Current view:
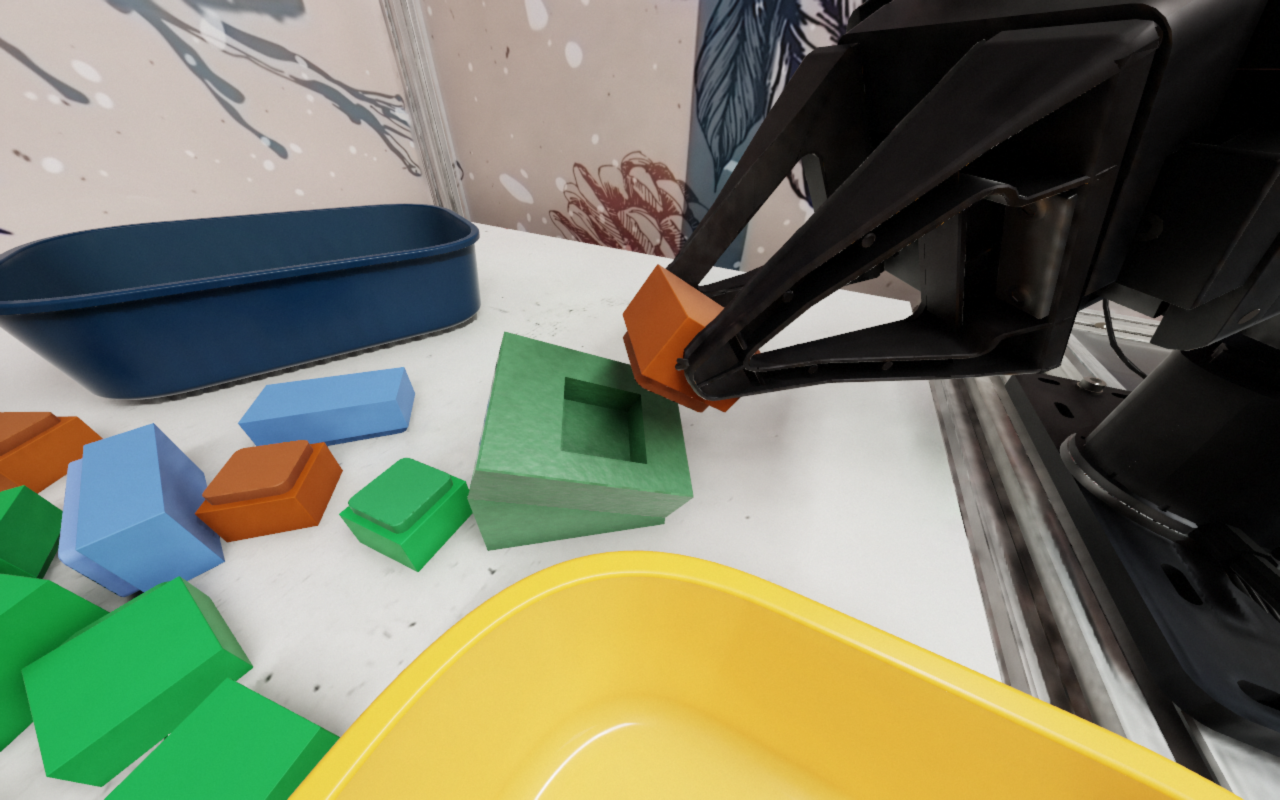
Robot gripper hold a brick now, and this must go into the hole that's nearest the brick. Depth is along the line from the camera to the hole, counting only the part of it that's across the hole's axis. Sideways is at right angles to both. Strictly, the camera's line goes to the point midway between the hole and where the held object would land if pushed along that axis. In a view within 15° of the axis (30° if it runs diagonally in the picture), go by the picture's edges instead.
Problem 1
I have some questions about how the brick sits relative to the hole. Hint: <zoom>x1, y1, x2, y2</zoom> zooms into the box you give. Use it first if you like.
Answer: <zoom>480, 210, 790, 520</zoom>
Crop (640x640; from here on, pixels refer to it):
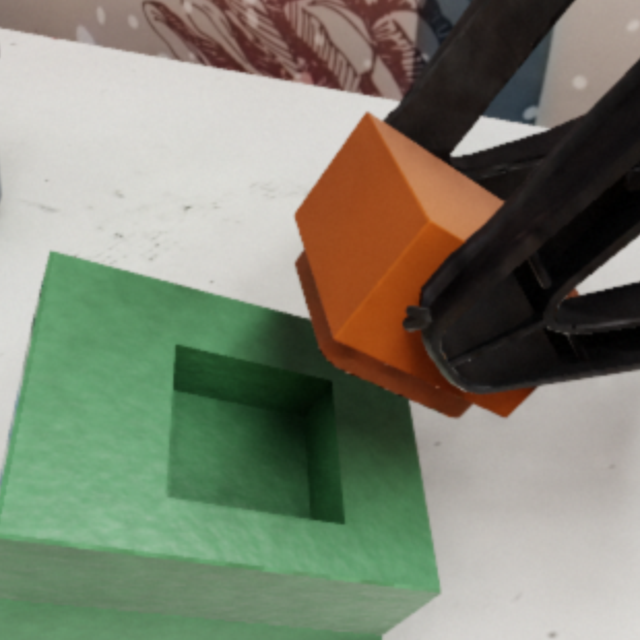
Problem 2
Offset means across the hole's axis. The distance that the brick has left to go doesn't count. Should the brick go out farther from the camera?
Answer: Yes
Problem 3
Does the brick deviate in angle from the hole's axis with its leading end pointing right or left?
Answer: Left
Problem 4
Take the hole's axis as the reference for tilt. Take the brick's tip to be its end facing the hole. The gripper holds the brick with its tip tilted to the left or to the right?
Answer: The tip is tilted to the left.
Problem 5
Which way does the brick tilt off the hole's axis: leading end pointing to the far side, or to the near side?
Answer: Near side
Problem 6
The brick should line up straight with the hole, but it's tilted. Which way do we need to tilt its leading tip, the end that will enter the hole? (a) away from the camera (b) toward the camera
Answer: a
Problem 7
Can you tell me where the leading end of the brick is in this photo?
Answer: (375, 338)
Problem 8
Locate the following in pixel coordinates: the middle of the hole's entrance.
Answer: (258, 432)
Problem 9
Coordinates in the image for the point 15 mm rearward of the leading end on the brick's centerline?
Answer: (438, 264)
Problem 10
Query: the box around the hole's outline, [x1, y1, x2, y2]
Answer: [165, 344, 345, 525]
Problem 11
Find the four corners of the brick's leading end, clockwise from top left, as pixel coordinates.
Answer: (290, 255), (416, 319), (465, 425), (321, 363)
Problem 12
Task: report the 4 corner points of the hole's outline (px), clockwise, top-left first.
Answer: (175, 344), (331, 380), (345, 525), (165, 497)
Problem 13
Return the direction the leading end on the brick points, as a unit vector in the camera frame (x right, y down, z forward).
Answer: [-0.57, 0.68, 0.46]
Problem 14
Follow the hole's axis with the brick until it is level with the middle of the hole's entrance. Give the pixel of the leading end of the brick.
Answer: (279, 464)
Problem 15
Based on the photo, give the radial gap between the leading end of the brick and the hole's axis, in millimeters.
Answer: 8
